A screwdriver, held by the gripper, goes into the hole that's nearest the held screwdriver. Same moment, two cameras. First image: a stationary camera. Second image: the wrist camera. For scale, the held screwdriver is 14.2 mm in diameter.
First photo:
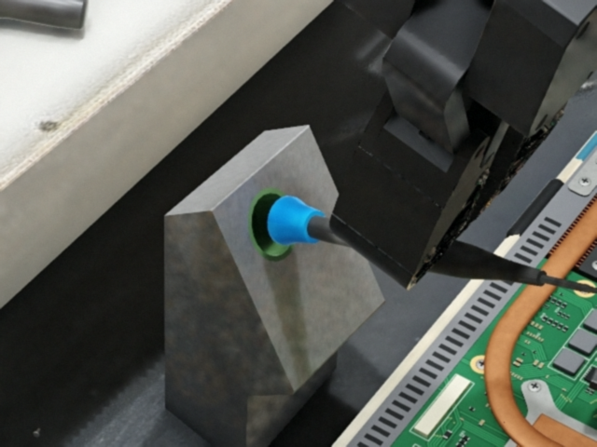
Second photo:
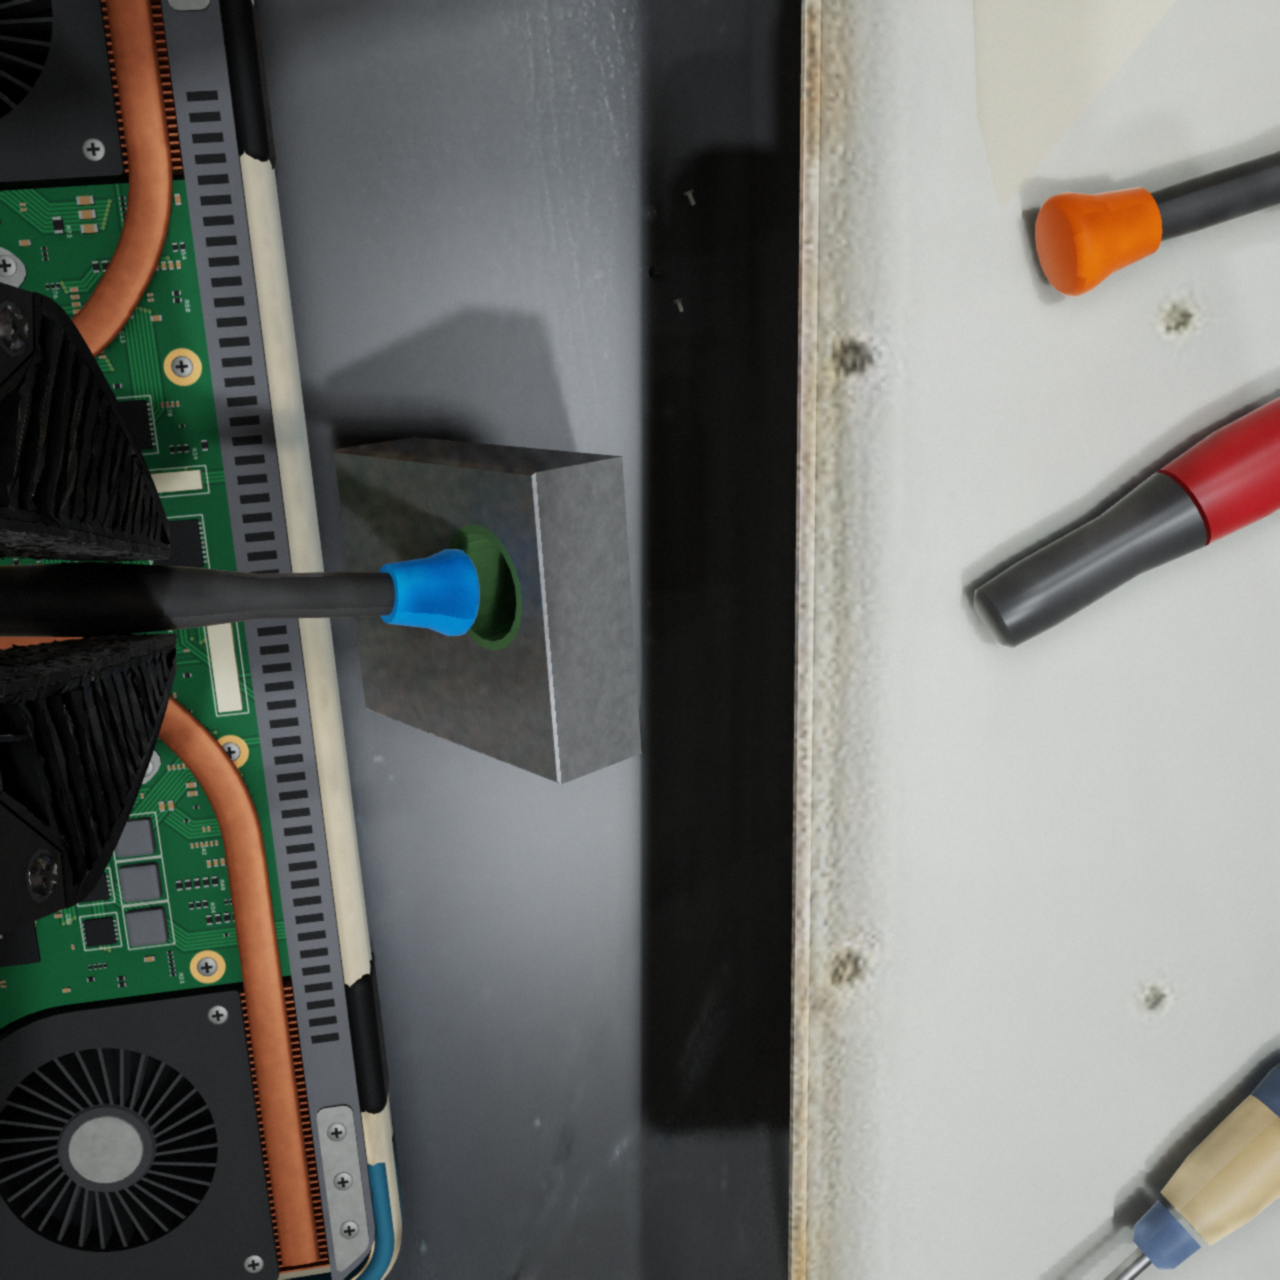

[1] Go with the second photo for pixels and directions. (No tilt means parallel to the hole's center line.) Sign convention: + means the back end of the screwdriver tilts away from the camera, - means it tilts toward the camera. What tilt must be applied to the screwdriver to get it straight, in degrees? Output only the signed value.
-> -8
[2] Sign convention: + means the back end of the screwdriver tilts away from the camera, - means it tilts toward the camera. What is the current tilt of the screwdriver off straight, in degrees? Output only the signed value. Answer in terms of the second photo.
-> +8
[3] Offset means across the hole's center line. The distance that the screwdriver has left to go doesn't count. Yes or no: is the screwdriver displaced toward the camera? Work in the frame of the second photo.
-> Yes
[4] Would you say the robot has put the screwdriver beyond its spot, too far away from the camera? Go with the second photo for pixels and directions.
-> No
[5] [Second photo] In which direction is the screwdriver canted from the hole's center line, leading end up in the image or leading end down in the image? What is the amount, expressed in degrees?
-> 12° down
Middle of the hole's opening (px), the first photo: [273, 224]
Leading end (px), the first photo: [282, 219]
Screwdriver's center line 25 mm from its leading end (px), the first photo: [343, 233]
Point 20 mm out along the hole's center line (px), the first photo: [324, 219]
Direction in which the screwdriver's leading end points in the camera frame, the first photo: [-0.70, -0.16, 0.69]
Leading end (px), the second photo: [464, 592]
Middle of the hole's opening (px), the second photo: [482, 587]
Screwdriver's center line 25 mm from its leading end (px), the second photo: [317, 595]
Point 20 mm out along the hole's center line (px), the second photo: [381, 613]
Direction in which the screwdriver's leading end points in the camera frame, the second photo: [0.85, -0.04, 0.53]
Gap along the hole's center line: 5 mm
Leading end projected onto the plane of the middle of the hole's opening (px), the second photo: [487, 586]
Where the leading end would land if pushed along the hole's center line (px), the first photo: [270, 220]
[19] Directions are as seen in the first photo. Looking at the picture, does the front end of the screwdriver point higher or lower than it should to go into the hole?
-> higher
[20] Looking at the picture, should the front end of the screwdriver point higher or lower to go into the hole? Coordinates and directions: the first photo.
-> lower
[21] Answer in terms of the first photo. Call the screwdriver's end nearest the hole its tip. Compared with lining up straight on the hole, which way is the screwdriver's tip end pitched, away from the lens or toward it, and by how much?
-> Away from the lens, 4°
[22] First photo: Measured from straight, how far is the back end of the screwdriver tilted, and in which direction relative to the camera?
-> 4°, toward the camera
